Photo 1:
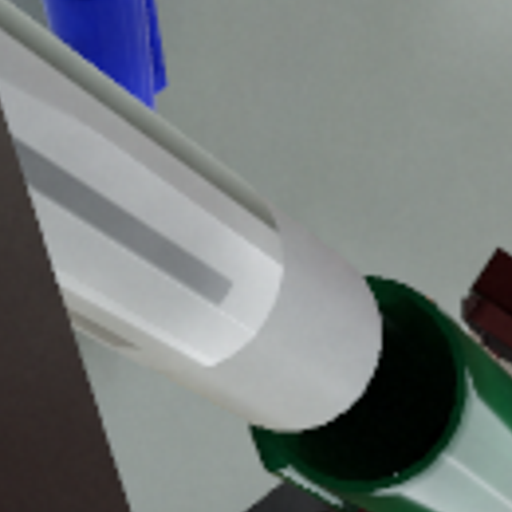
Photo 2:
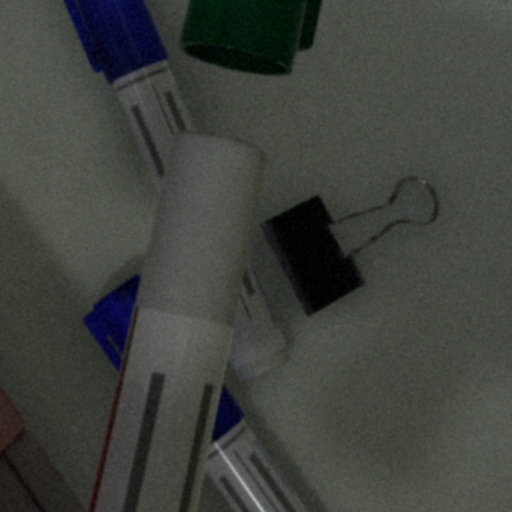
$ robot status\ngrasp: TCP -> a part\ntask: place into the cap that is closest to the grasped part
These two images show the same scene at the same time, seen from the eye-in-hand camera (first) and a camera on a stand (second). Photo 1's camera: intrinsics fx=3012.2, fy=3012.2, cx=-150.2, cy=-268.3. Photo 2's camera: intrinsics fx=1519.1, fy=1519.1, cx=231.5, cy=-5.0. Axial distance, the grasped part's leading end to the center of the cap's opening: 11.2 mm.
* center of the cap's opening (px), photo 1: (359, 382)
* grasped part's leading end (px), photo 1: (292, 337)
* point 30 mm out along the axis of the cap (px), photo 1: (233, 293)
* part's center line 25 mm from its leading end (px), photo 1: (175, 261)
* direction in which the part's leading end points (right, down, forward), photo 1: [0.42, 0.36, 0.83]
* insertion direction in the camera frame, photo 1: [0.42, 0.37, 0.83]
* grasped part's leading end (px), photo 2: (221, 141)
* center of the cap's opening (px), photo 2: (235, 59)
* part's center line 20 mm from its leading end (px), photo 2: (190, 287)
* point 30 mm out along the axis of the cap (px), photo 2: (186, 276)
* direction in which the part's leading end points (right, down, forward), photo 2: [0.21, -0.95, 0.24]
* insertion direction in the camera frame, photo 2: [0.22, -0.95, 0.23]
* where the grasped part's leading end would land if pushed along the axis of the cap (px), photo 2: (238, 63)
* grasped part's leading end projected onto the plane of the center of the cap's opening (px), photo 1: (336, 368)
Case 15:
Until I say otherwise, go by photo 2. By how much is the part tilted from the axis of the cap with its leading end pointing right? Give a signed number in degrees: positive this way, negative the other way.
-0.7
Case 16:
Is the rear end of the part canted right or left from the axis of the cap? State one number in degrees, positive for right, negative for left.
+0.7
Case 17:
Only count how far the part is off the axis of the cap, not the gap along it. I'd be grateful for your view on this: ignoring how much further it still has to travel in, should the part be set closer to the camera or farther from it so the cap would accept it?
closer
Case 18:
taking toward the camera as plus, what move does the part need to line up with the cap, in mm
+1.9 mm
